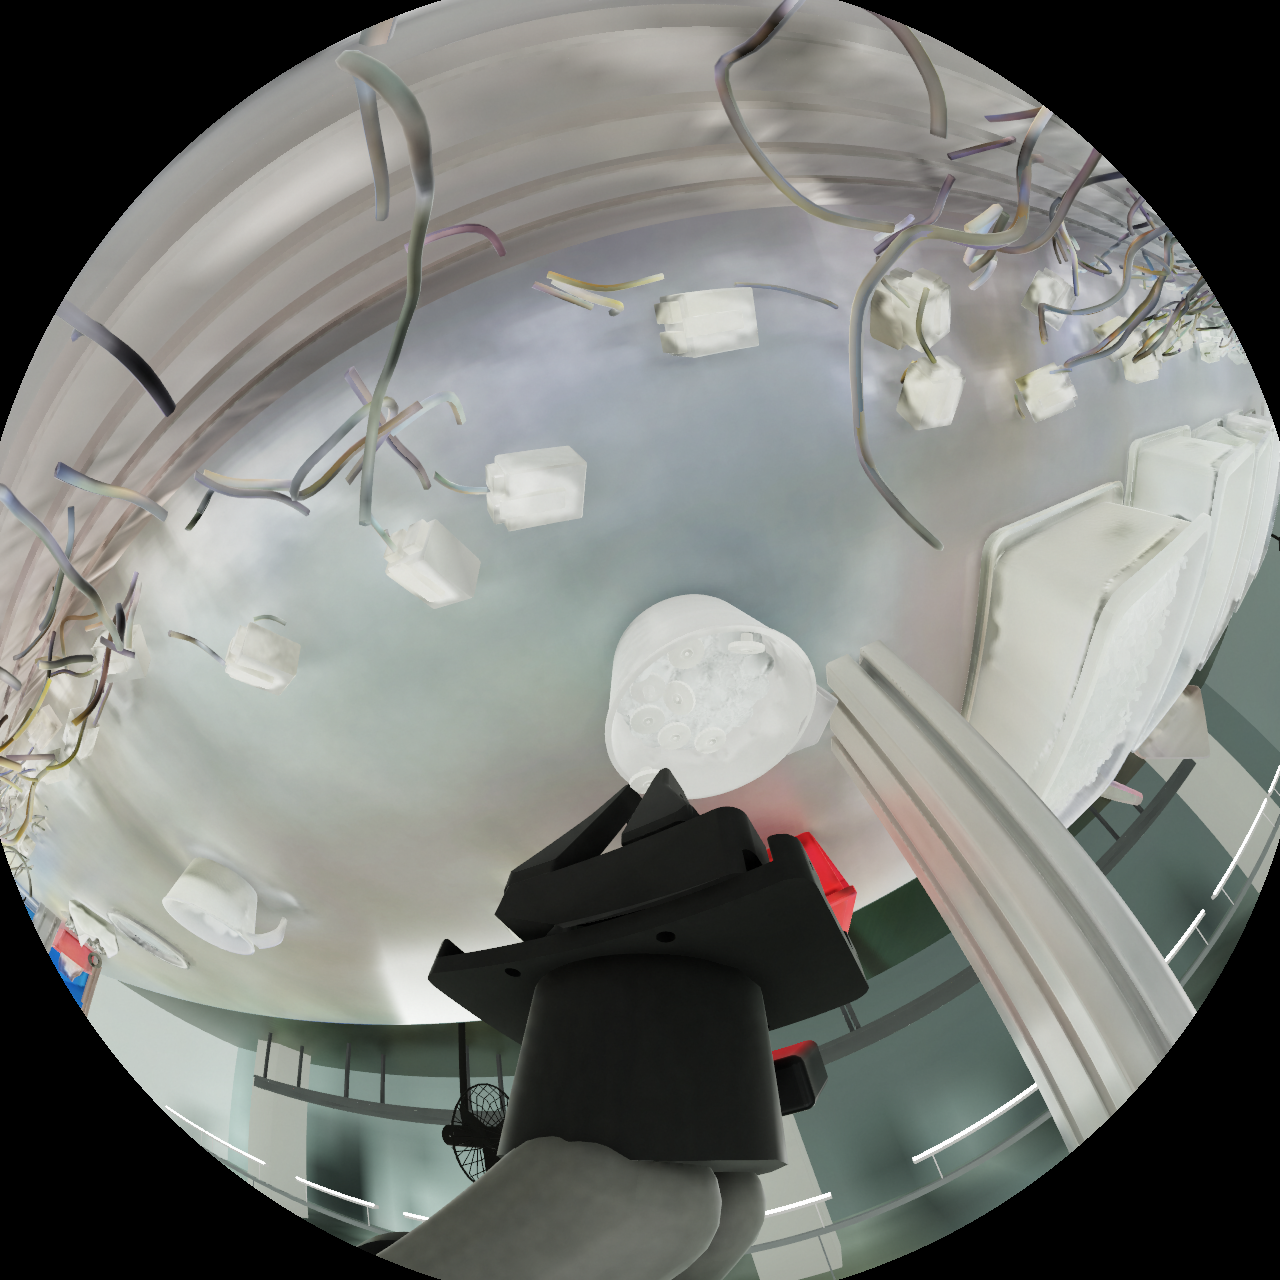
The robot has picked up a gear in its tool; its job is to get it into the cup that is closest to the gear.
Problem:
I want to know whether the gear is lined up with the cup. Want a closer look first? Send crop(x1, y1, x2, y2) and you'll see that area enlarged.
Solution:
crop(310, 490, 830, 1010)
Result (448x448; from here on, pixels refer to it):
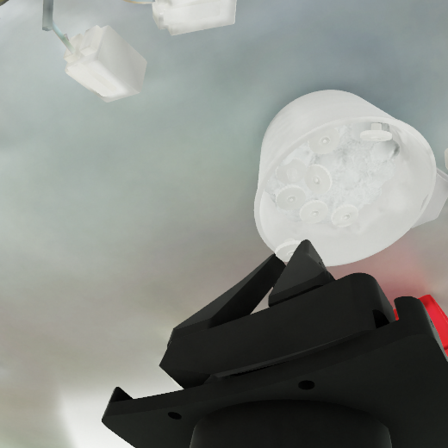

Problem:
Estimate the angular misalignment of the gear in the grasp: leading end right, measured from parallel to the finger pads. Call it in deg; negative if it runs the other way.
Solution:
1

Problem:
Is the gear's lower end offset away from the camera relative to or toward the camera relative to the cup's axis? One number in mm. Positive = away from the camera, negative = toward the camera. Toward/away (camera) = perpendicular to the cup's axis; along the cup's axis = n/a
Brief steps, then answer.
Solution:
Leading end at (289, 241), cup at (351, 202)
Gap along the axis ≈ 3.6 mm
Pushed straight in, it lands at (287, 236)
Its miss has a component of 8.7 px away from the camera
Scale that way ≈ 1.42 px/mm
Offset = 8.7 / 1.42 = 6.1 mm
Final answer: 6.1

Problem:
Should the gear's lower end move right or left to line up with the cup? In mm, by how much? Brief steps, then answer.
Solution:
Leading end at (289, 241), cup at (351, 202)
Gap along the axis ≈ 3.6 mm
Pushed straight in, it lands at (287, 236)
Its miss has a component of 71.1 px left
Scale that way ≈ 2.06 px/mm
Offset = 71.1 / 2.06 = 34.5 mm
Final answer: Right, 34.5 mm

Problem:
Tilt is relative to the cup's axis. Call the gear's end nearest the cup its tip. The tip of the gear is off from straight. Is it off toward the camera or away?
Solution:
toward

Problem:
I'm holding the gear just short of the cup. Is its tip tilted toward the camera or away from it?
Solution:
Toward the camera.

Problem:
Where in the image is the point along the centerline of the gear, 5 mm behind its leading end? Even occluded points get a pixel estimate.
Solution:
(291, 249)

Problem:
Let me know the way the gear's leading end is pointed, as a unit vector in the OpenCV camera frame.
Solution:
[-0.18, -0.64, 0.75]

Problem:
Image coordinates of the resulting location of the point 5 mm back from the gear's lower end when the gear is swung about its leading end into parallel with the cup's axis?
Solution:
(291, 248)
